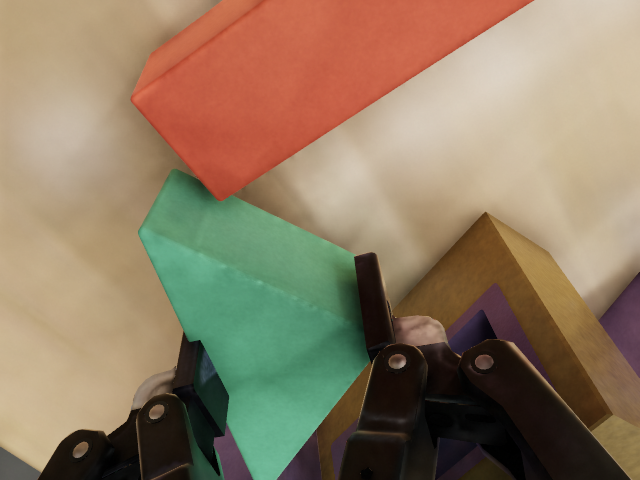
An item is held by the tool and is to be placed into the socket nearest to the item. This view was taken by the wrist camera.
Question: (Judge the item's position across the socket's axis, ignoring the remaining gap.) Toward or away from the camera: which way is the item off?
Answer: Away from the camera
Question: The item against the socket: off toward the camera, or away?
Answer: away
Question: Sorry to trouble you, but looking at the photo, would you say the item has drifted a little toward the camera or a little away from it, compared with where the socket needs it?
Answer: away
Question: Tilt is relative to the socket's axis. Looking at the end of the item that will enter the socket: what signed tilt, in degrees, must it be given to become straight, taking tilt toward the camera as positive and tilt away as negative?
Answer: -9.7°
